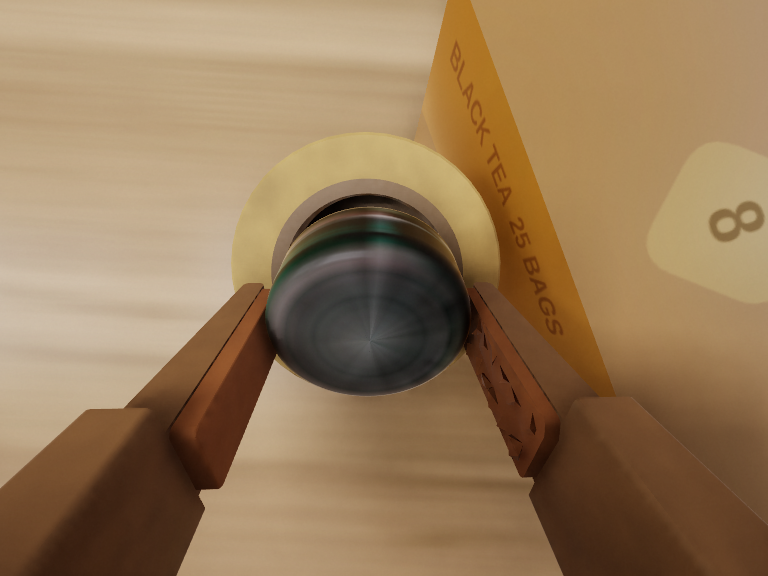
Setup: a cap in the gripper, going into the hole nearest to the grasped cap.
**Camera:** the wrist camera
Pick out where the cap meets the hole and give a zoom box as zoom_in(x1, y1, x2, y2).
zoom_in(210, 120, 530, 440)
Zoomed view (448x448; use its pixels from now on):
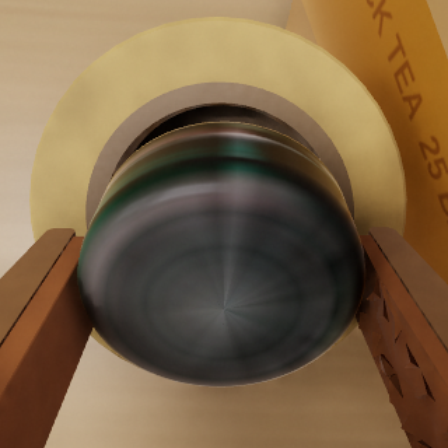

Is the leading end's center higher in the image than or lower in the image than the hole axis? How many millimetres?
lower, 0.5 mm

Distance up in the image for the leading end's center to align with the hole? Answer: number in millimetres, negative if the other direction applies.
0.5

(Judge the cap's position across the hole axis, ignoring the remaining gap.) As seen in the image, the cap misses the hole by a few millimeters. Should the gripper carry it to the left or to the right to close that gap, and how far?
To the left, 0.6 mm

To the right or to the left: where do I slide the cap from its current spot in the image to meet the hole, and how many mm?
To the left, 0.6 mm

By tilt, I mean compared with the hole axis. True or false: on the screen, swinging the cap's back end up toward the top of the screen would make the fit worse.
False

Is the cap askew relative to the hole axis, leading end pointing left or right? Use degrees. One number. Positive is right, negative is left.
0

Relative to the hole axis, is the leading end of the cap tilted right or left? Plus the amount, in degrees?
0°
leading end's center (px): (225, 239)
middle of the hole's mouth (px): (221, 223)
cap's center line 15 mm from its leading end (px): (225, 301)
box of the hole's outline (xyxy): [104, 102, 335, 328]
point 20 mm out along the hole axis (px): (220, 256)

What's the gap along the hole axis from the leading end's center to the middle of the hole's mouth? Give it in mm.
Can't tell exactly when looking along the axis: probably 7 to 18 mm. A side view would help.
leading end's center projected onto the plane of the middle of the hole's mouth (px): (225, 226)
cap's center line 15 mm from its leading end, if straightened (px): (224, 269)
